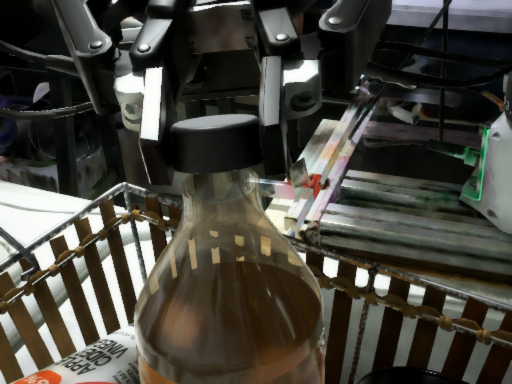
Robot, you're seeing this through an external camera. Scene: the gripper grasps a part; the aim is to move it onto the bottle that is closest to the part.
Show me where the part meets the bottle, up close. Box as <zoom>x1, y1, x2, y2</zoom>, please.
<zoom>140, 100, 270, 230</zoom>
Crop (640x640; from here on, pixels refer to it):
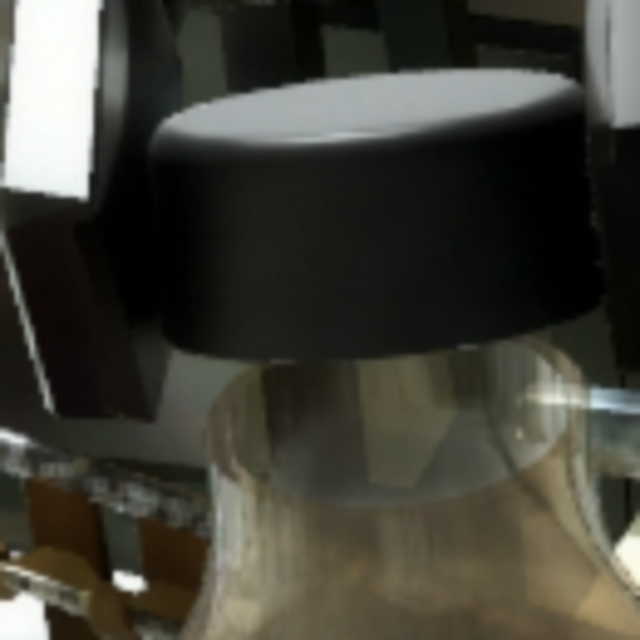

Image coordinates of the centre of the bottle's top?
(399, 414)

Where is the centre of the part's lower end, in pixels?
(388, 313)

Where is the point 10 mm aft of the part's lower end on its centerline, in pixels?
(373, 163)

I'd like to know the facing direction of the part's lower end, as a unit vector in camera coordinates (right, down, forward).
[0.09, 0.97, 0.24]

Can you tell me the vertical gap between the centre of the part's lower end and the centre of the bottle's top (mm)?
7 mm

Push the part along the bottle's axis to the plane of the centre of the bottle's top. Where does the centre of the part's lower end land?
(397, 409)

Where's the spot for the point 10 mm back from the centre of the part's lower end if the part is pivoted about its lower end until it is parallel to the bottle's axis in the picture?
(376, 178)

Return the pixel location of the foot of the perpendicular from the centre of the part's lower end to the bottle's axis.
(391, 317)

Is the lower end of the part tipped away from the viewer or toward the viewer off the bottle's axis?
Toward

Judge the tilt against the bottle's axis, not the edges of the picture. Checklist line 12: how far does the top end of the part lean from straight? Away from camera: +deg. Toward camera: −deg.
18°
